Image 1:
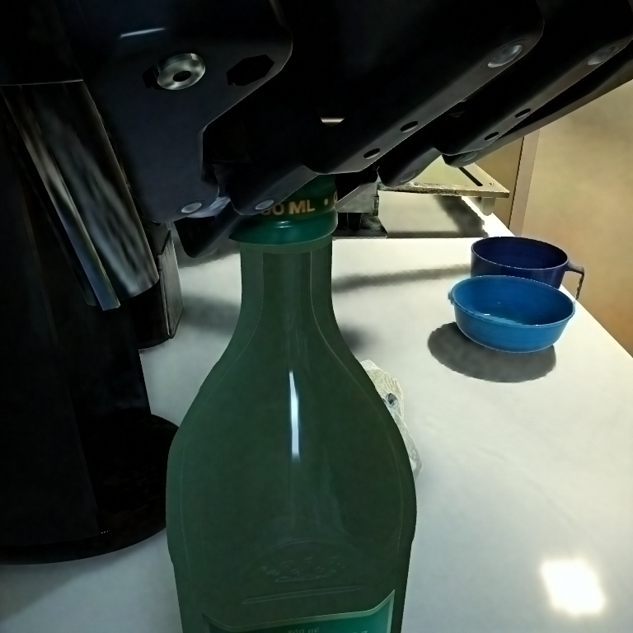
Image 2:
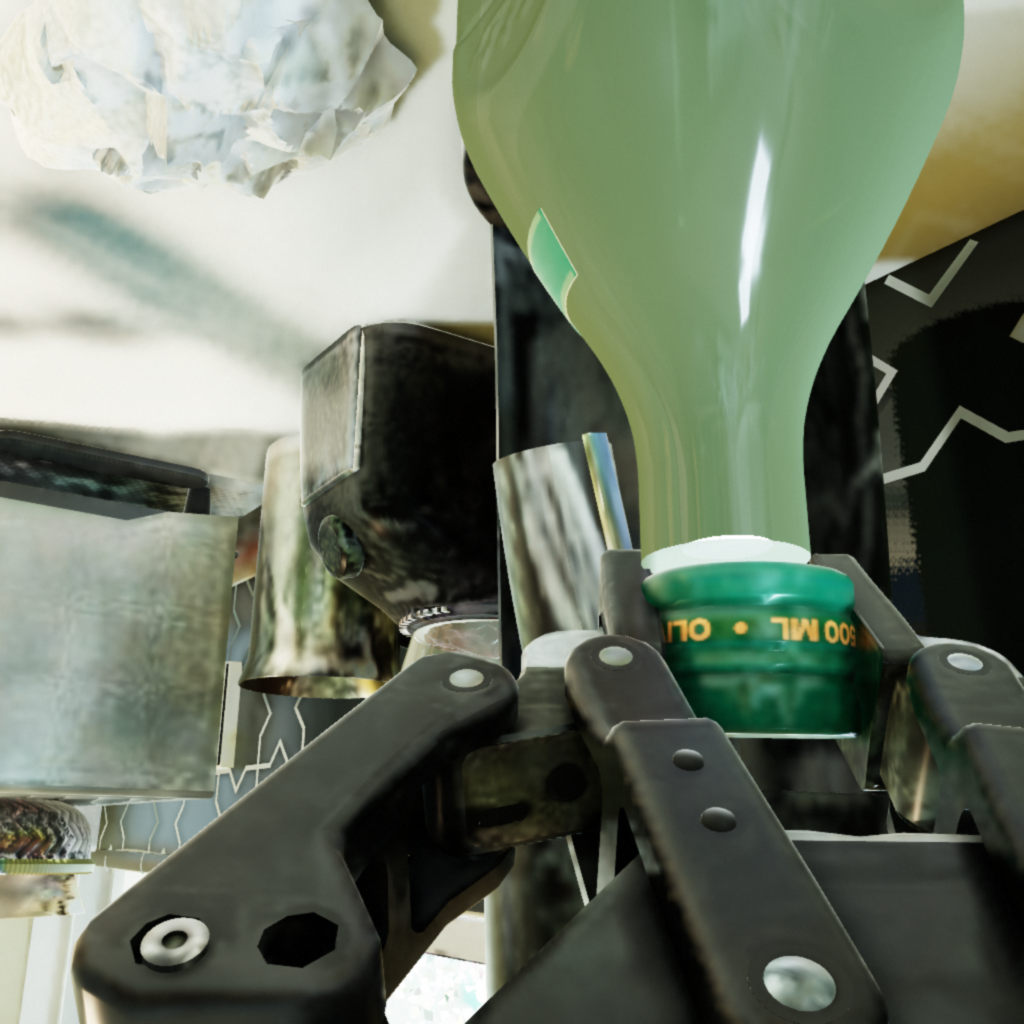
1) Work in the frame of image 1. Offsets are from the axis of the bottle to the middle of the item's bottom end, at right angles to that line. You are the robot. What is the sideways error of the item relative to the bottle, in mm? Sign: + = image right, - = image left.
-2 mm
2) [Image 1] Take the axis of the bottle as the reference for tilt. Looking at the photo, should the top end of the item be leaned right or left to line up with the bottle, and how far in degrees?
Right, 2°
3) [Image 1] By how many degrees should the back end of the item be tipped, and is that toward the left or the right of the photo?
2°, toward the right.
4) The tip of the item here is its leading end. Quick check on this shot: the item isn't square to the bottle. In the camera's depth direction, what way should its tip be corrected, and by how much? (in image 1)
Away from the camera, 4°
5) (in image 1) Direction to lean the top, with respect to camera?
Toward the camera.
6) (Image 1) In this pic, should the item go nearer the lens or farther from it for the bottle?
Farther
